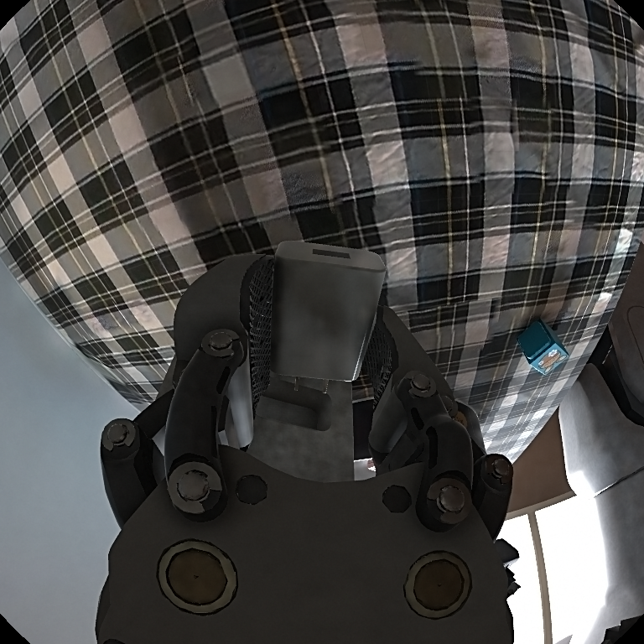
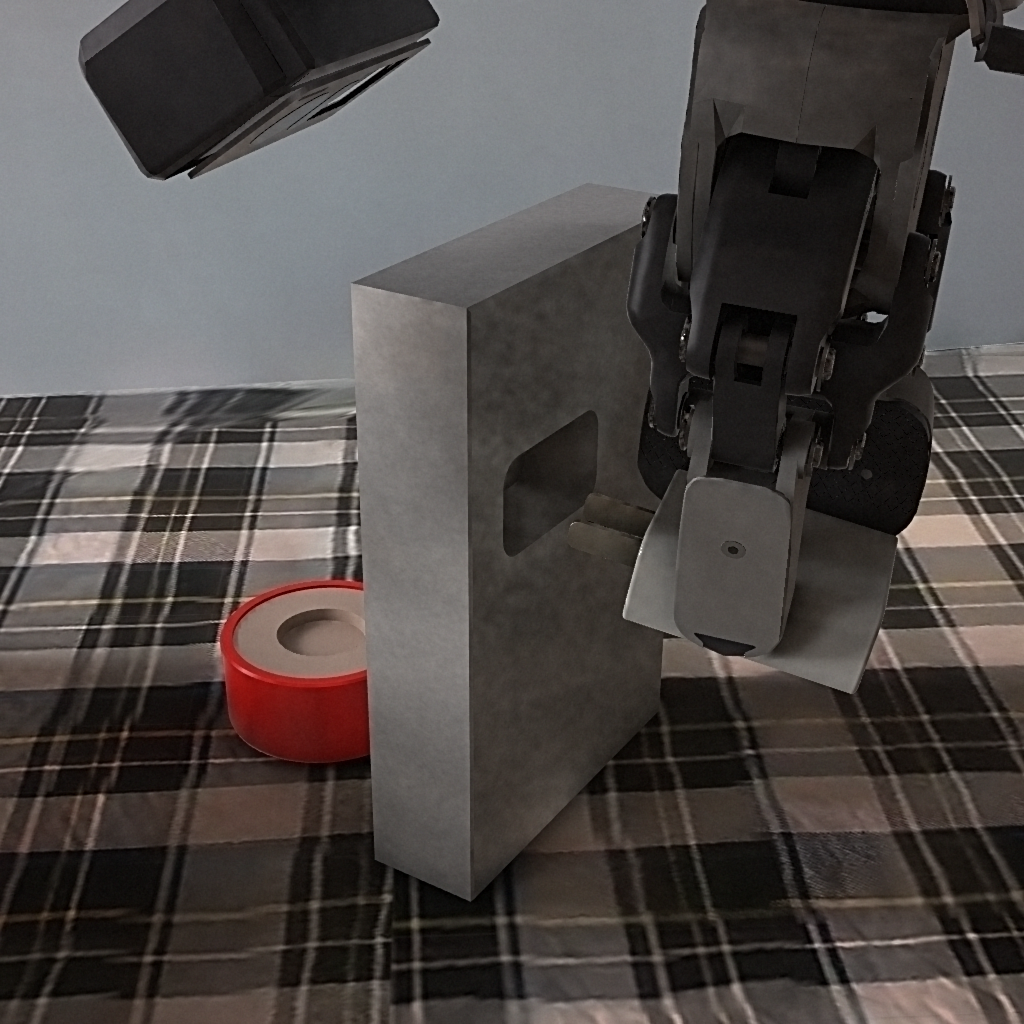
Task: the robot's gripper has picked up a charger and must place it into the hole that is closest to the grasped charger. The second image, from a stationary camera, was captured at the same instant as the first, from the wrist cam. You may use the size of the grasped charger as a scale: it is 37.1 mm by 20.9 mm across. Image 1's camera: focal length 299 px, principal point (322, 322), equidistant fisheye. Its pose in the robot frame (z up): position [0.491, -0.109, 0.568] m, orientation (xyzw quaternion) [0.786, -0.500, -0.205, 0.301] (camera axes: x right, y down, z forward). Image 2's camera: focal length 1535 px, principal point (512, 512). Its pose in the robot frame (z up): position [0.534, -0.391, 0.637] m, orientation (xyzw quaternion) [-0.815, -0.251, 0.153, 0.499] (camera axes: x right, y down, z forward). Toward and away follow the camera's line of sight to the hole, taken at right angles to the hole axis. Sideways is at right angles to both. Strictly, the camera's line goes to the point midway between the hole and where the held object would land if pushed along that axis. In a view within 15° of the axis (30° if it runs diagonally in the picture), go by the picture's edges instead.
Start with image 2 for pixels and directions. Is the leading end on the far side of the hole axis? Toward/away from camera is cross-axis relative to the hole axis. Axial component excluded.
No

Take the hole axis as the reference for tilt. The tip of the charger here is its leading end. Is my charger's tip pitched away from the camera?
No.

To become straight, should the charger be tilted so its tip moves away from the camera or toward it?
It should be tilted so its tip moves away from the camera.

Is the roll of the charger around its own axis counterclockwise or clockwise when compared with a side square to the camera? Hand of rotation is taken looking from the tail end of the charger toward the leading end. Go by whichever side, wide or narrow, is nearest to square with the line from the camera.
Counterclockwise

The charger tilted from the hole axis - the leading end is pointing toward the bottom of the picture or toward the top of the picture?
Up

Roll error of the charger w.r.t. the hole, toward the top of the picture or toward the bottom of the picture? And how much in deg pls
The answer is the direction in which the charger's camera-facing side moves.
1° up

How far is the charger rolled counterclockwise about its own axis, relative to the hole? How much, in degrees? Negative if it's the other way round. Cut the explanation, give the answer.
-1

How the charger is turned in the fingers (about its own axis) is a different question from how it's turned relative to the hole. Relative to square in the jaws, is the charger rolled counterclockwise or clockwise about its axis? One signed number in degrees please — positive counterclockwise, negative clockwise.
1

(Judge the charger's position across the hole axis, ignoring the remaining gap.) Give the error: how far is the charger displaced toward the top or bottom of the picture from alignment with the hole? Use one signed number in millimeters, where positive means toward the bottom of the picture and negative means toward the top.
+5.8 mm

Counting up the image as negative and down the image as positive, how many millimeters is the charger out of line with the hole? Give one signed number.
+5.8 mm

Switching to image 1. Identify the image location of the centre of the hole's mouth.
(293, 403)

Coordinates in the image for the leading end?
(310, 389)

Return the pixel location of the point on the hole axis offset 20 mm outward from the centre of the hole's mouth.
(308, 380)

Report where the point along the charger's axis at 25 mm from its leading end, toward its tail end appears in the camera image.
(316, 345)

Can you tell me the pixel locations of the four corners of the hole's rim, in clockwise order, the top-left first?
(257, 372), (332, 393), (331, 433), (249, 413)

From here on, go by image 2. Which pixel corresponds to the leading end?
(577, 517)

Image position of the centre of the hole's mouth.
(552, 481)

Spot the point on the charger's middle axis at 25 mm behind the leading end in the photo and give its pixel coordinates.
(692, 554)

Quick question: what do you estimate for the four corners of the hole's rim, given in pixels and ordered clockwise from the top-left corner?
(503, 465), (599, 403), (595, 496), (502, 565)

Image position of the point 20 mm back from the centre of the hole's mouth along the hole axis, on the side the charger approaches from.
(635, 504)

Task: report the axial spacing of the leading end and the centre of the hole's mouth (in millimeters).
8.8

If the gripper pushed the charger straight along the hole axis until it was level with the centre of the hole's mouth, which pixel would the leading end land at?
(540, 507)

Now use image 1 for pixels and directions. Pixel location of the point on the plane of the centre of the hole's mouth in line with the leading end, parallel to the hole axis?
(303, 398)

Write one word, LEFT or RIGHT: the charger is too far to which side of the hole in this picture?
RIGHT
